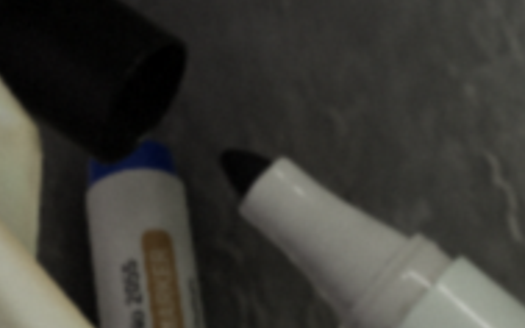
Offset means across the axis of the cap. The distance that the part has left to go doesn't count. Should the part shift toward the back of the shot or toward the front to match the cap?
Toward the front

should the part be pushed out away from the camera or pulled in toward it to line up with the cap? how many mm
pulled in toward the camera, 3.0 mm

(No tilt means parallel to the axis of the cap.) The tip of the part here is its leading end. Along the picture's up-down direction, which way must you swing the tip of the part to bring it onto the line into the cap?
Downward

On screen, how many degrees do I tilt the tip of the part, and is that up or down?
6°, down

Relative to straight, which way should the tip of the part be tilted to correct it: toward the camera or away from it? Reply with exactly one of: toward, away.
away

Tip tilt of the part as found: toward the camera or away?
As found, the tip is tilted 7° toward the camera.

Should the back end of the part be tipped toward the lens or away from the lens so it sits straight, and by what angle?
Toward the lens, 7°
